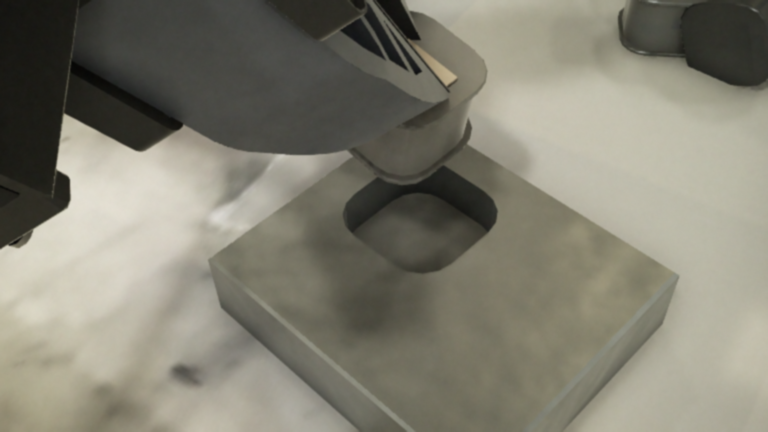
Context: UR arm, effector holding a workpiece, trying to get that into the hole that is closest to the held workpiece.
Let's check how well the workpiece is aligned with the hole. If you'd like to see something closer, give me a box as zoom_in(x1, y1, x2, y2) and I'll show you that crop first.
zoom_in(180, 10, 570, 400)
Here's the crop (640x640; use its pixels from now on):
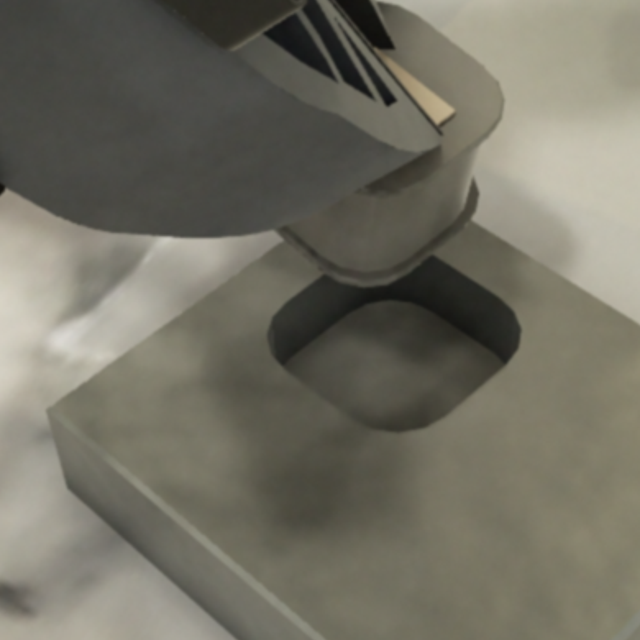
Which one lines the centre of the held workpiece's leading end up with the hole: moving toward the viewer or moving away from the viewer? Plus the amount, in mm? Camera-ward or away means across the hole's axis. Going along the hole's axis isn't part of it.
Toward, 3.2 mm
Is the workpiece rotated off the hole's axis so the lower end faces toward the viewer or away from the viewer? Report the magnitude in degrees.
Away, 10°
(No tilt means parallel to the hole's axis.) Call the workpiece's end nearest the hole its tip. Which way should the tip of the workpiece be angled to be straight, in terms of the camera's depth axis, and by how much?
Toward the camera, 10°
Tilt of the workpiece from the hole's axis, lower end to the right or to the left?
Left
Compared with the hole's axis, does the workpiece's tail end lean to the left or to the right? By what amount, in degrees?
Right, 7°
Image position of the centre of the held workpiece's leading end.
x=361, y=192
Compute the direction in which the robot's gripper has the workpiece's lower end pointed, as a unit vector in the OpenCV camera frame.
[-0.09, 0.53, 0.84]
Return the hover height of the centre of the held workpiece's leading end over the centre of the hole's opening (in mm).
24.6 mm
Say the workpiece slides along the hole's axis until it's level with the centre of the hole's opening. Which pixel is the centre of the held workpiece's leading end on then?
x=363, y=316
